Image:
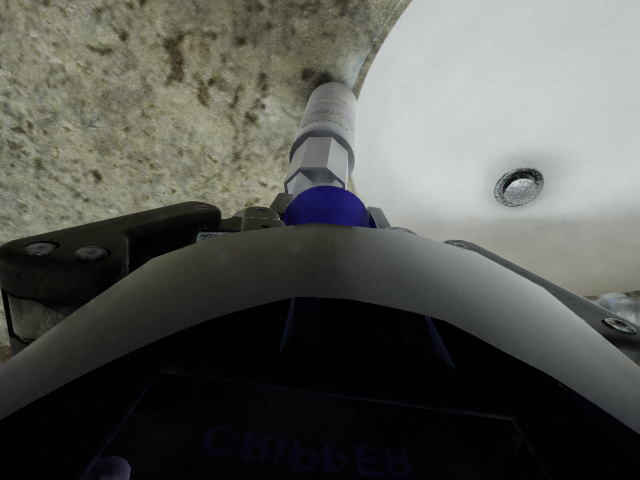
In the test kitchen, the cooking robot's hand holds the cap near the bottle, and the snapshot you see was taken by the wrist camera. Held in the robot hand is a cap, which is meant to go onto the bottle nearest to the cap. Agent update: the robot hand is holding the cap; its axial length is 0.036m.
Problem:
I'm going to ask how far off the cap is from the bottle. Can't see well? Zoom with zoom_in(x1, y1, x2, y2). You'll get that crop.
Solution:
zoom_in(250, 130, 410, 290)
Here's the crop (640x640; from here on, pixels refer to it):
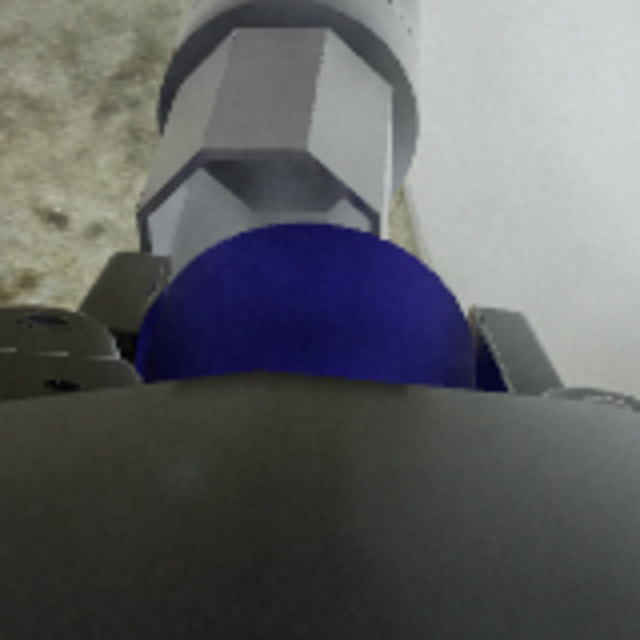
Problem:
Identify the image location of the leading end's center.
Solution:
(310, 365)
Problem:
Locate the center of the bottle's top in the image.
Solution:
(260, 259)
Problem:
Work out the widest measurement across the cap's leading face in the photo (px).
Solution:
327 px
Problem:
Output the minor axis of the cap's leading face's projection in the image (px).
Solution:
265 px
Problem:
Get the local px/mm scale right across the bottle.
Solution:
8.6
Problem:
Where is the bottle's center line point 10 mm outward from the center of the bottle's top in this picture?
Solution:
(251, 308)
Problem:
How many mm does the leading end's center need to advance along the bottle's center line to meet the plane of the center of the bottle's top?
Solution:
14.8 mm
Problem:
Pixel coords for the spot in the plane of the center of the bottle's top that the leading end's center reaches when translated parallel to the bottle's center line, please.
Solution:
(319, 291)
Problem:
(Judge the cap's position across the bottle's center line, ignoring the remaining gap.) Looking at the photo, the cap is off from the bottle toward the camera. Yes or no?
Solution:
No
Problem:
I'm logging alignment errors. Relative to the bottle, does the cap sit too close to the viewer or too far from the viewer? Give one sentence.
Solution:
It sits too far from the viewer.
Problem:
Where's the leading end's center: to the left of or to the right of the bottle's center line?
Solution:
right
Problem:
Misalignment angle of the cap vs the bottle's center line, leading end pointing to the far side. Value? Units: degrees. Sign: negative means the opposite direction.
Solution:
0.6
